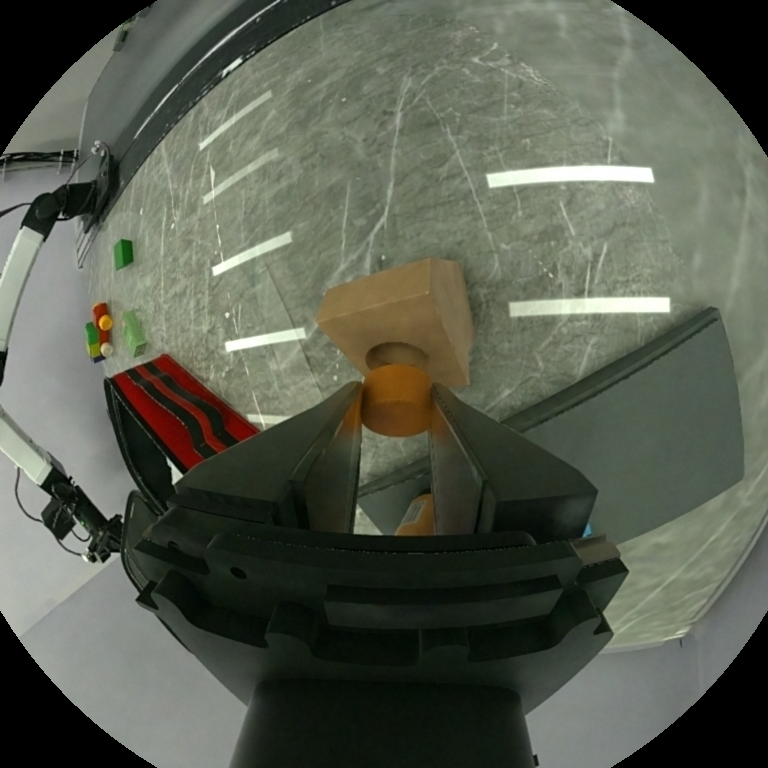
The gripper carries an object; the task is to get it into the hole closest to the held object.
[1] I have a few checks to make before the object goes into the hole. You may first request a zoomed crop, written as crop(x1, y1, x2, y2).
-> crop(320, 310, 470, 460)
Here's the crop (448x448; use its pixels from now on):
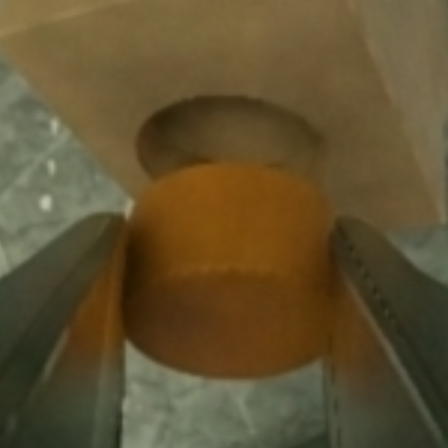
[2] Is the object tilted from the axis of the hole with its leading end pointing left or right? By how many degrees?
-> 4° left
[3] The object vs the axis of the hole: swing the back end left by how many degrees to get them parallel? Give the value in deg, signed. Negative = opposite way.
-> 4
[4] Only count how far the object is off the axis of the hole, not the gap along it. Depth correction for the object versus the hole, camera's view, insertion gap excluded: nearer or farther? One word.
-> farther
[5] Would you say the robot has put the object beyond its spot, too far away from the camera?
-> No
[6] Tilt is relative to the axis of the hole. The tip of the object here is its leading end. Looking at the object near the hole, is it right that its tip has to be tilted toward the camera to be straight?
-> Yes
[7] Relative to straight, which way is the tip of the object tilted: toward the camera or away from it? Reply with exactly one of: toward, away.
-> away
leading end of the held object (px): (233, 232)
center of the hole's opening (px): (233, 158)
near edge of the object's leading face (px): (241, 162)
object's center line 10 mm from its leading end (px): (232, 296)
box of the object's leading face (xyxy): [127, 162, 339, 290]
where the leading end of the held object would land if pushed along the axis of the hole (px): (245, 135)
